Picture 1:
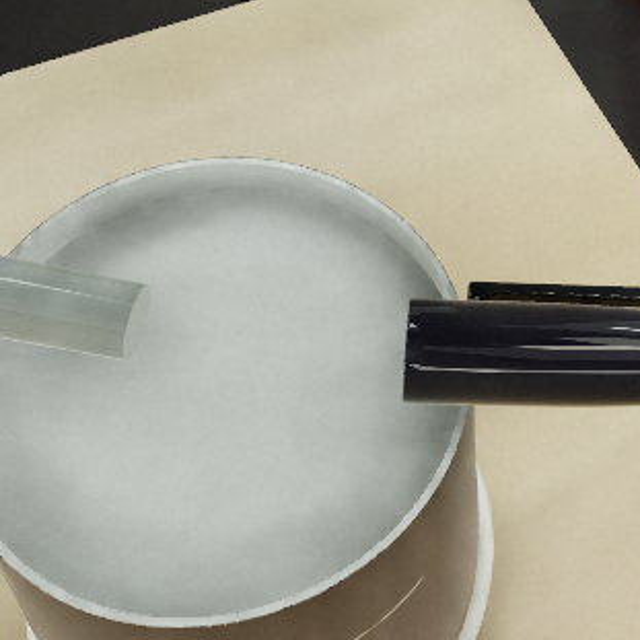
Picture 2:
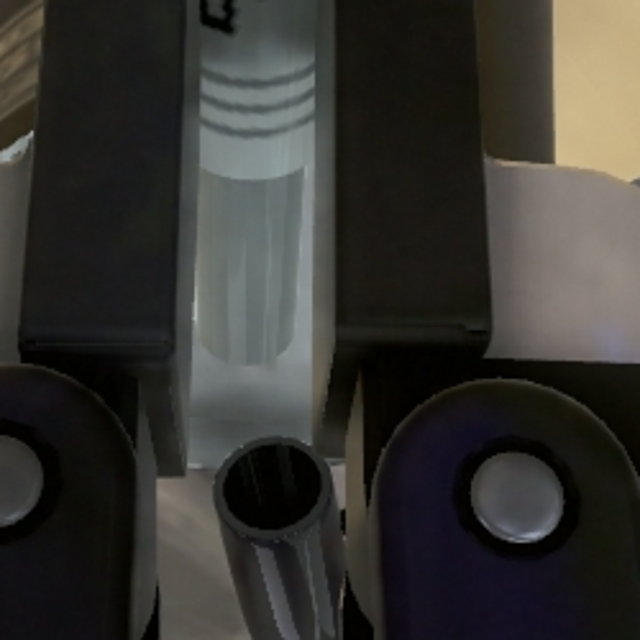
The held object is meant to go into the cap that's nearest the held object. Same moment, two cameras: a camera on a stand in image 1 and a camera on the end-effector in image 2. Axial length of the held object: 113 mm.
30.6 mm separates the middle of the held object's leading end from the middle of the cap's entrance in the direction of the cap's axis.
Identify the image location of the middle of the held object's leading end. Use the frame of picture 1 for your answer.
[137, 322]
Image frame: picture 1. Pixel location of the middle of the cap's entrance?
[405, 350]
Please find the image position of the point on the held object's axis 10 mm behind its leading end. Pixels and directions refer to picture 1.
[46, 304]
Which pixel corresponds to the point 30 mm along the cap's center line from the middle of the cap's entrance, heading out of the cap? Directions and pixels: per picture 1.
[144, 342]
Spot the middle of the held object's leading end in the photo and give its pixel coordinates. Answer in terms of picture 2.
[245, 323]
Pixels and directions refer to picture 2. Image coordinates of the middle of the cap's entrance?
[272, 485]
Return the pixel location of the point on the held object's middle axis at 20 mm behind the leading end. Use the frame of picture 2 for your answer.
[249, 176]
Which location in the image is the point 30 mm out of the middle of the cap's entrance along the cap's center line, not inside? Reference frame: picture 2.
[232, 303]
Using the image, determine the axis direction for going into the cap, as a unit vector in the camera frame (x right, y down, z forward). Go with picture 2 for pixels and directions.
[0.13, 0.71, 0.69]
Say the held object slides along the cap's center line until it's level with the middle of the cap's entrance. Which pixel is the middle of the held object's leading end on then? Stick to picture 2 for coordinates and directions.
[285, 509]
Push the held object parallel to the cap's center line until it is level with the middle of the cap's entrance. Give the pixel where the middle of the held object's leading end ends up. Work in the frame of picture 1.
[406, 331]
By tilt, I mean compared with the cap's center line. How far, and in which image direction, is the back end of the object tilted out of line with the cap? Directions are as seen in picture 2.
8° to the right
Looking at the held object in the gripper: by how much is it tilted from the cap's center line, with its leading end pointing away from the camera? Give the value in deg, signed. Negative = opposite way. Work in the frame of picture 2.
5
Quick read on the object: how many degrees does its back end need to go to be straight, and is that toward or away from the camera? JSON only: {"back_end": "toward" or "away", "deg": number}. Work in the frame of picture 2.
{"back_end": "away", "deg": 5}
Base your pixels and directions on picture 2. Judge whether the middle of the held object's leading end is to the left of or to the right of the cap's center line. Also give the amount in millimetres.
1 mm right
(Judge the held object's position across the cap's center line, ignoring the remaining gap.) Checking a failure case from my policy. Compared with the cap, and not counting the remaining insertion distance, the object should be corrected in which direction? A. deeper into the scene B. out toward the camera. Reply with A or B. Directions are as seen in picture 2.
A
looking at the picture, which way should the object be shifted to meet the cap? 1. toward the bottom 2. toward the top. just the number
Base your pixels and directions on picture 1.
1
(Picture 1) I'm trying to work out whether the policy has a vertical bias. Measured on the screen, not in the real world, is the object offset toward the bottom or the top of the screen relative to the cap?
Top
